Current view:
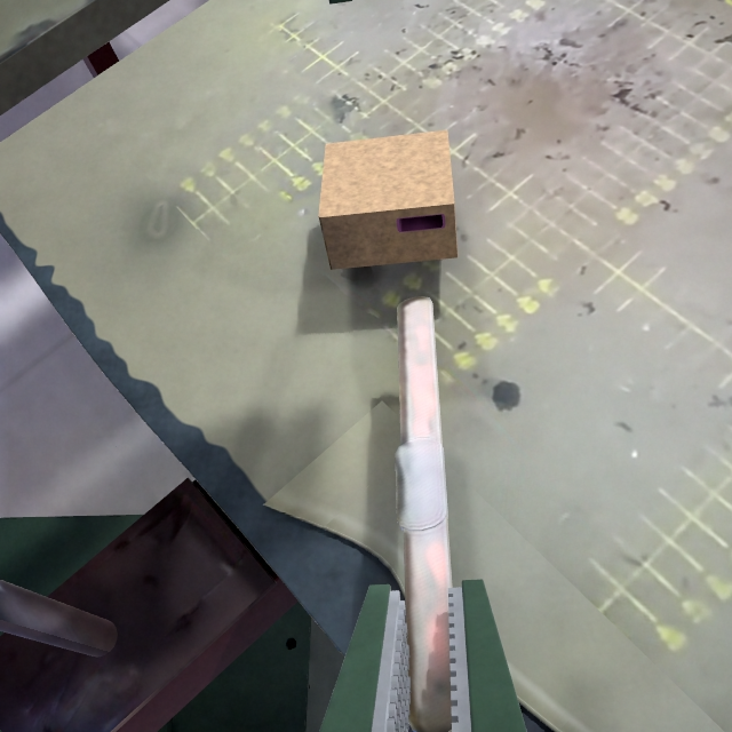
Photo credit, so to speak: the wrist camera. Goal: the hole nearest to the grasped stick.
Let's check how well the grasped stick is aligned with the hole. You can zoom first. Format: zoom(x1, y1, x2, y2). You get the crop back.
zoom(300, 180, 580, 460)
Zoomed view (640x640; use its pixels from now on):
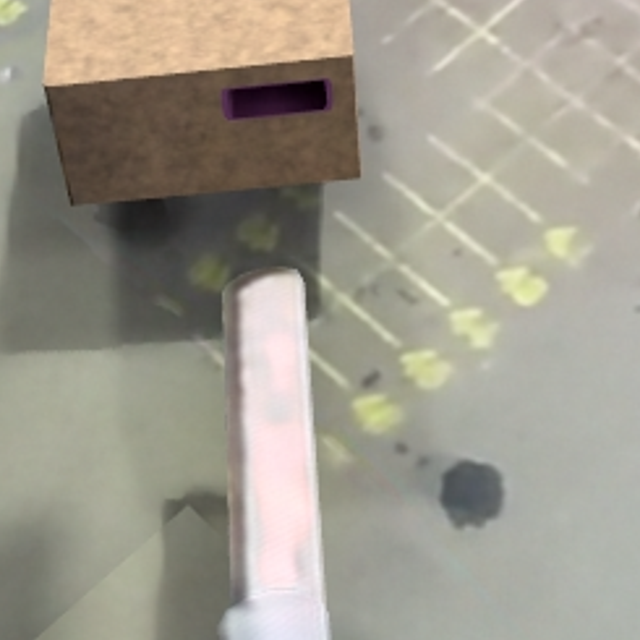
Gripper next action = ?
Swing the grasped stick's rear end 2.6° towards the camera, pivoting on its leading end. Twist it 9.4° clockwise, as seen from its rear end. Move the grasped stick 3.0 mm right and 9.6 mm towards the camera. Then slide it straight in.
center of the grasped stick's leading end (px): x=262, y=272
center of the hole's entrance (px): x=277, y=99
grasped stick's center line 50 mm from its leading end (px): x=276, y=578
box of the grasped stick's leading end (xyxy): [228, 261, 296, 284]
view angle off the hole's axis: 37.6°
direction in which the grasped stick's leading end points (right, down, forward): [0.01, -0.77, 0.63]
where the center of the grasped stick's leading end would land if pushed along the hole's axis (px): x=258, y=153
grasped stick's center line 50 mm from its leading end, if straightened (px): x=271, y=567
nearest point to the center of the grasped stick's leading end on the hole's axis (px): x=282, y=218
